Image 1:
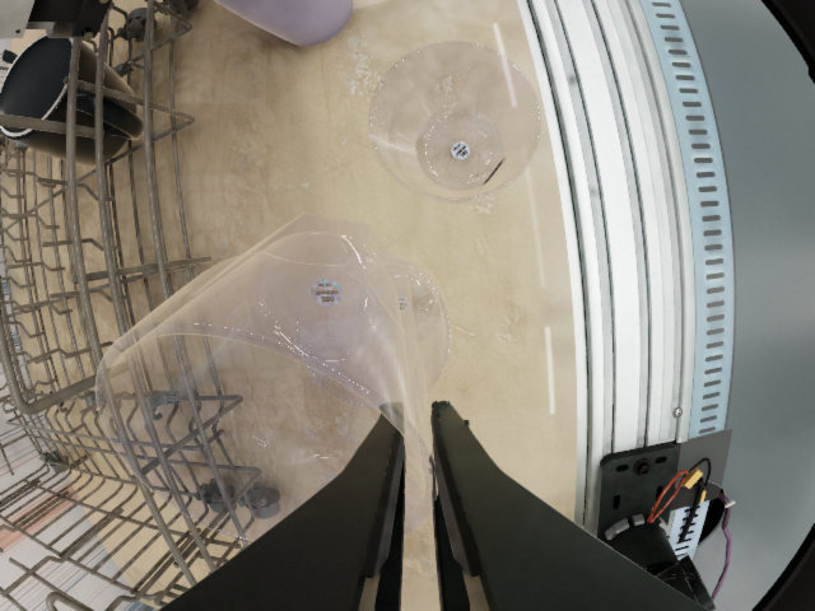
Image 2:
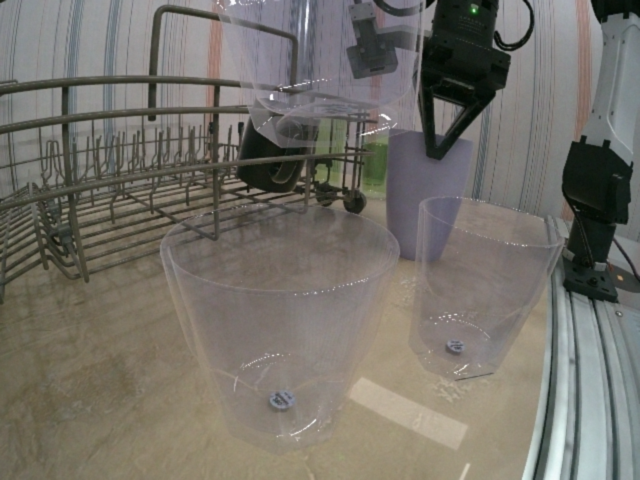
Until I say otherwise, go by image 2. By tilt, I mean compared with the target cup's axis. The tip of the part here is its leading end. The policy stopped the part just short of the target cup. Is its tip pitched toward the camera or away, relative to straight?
Its tip is pitched away from the camera.
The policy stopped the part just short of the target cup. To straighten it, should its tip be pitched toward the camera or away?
Its tip should be pitched toward the camera.
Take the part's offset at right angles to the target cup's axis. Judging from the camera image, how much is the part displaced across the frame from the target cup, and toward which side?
19 mm toward the right
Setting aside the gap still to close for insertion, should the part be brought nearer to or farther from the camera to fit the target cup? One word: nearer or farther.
nearer
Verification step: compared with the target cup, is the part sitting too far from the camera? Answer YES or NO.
YES
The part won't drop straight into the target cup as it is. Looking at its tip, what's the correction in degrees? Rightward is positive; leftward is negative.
-10°
